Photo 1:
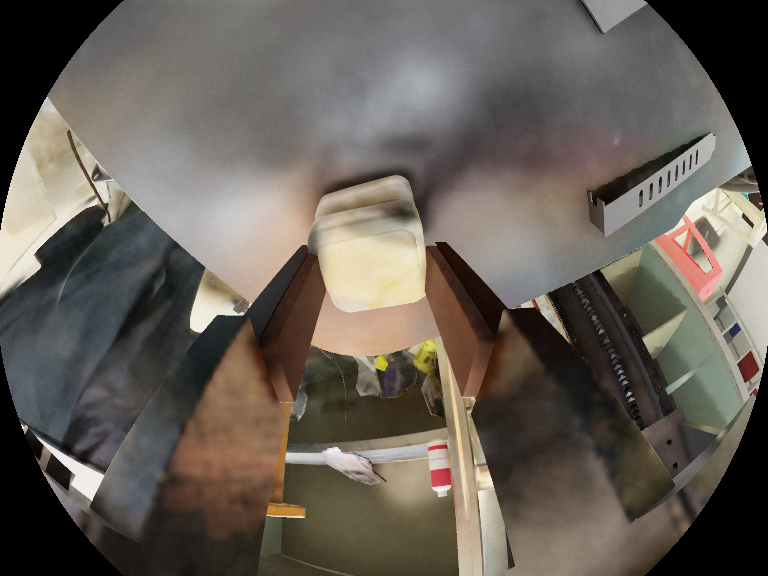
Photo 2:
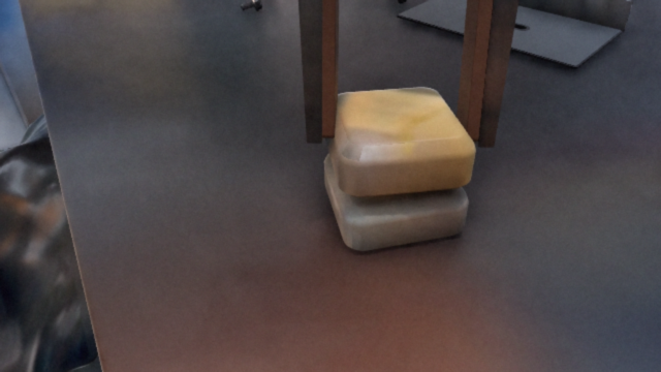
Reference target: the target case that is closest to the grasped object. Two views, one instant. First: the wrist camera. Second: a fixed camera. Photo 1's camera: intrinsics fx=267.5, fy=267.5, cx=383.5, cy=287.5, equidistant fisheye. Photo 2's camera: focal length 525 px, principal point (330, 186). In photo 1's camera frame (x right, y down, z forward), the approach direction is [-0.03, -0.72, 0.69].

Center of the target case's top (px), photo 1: (372, 242)
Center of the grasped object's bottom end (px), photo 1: (372, 250)
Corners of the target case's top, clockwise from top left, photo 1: (315, 218), (406, 194), (422, 265), (347, 281)
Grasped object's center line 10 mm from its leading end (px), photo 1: (372, 269)
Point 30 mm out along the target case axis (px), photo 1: (372, 311)
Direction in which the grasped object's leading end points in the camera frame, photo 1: [-0.04, -0.69, 0.72]
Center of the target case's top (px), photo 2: (393, 167)
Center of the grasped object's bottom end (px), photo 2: (393, 157)
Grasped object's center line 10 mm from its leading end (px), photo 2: (395, 124)
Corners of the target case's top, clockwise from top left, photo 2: (327, 144), (426, 131), (467, 192), (353, 210)
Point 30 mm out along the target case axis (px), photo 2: (399, 64)
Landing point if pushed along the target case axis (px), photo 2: (392, 168)
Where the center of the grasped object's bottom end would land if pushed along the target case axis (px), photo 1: (372, 244)
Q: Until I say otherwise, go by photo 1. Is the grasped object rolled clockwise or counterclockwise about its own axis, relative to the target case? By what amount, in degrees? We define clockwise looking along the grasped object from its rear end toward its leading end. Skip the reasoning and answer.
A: 4° clockwise
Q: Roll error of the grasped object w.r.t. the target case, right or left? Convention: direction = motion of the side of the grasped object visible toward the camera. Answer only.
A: Right
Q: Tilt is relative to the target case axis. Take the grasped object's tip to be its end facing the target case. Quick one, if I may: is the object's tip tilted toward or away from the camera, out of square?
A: Away
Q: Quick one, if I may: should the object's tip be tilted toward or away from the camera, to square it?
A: Toward
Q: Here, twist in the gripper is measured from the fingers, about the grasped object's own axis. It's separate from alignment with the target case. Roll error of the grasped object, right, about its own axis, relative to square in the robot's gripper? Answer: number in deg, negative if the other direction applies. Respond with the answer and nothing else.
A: -12
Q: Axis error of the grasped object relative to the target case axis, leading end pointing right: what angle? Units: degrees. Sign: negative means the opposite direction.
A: 0
